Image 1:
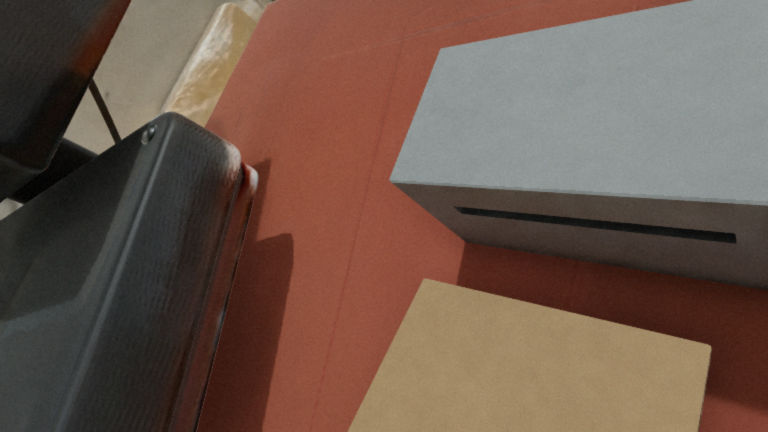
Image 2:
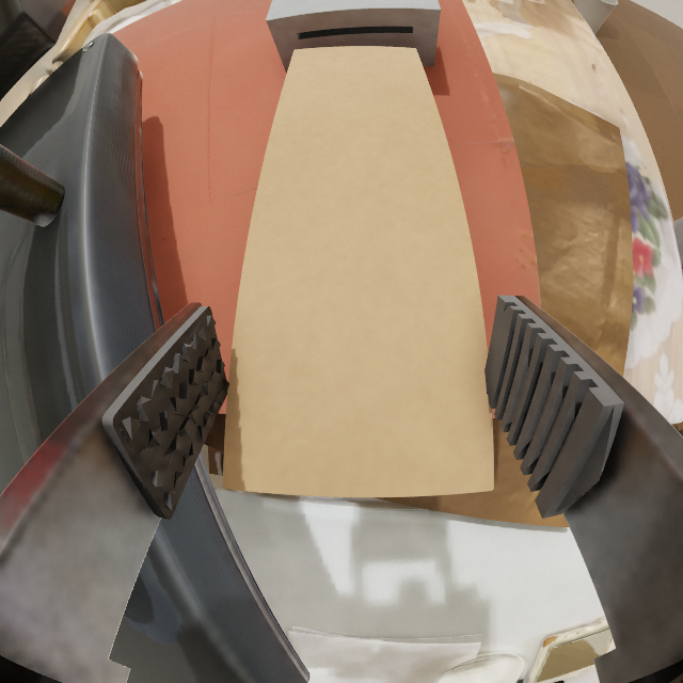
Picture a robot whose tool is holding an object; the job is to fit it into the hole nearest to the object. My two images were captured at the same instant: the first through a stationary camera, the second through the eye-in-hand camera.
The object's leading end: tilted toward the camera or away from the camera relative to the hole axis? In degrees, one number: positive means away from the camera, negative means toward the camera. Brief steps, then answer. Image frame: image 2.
If it were straight, the object would be seen about 37° from end-on
It's seen about 23° from end-on
Its back end leans 37 - 23 = 14° toward the camera, so its leading end points away from the camera
So: +14

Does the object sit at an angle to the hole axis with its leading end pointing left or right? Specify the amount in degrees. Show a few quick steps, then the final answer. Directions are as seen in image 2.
Leading end at (355, 48)
50 mm back along its center line: (356, 92)
If it were straight, that would be at (354, 113)
The difference has a component of 1.5 px right
At about 2.39 px/mm, that's 1.5 / 2.39 = 0.6 mm
Its back end leans asin(0.6 / 50) = 1° that way, so its leading end points left
So: Left, 1 degree

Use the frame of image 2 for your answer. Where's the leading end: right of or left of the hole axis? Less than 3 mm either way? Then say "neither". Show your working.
Leading end at (355, 48), hole at (354, 30)
Gap along the axis ≈ 22.5 mm
Pushed straight in, it lands at (355, 26)
Its miss has a component of 0.4 px right
Scale that way ≈ 1.83 px/mm
Offset = 0.4 / 1.83 = 0.2 mm
So: neither

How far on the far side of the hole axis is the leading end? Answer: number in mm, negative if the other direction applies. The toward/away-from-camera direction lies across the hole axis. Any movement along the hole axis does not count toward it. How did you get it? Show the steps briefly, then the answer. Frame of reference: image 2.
Image 2: leading end at (355, 48), hole at (354, 30)
Image 1: leading end at (541, 308), hole at (568, 221)
Let g be the gap along the axis, d the offset away from image 2's camera, and s the offset to the right in image 2
s ≈ 0.2 mm
In image 2 it looks 10.3 mm out along the axis: 0.56 g + 0.83 d = 10.3
In image 1 it looks 20.1 mm out along the axis: 0.94 g + 0.33 d - 0.1 s = 20.1
Solving: g = 22.3 mm, d = -2.7 mm
So: -2.7

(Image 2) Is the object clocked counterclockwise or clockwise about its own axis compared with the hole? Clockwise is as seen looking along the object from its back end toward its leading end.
Clockwise

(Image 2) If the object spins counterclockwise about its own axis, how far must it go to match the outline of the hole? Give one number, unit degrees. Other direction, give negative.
+4
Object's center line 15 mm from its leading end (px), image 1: (519, 370)
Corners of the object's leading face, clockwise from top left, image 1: (423, 277), (712, 344), (711, 352), (428, 283)
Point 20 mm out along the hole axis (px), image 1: (547, 300)
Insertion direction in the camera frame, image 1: [0.35, -0.90, 0.25]
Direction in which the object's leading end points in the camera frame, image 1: [0.46, -0.78, 0.43]
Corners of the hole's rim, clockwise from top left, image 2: (296, 33), (413, 26), (413, 33), (298, 39)
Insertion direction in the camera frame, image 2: [0.02, -1.00, 0.05]
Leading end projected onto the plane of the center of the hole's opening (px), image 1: (567, 216)
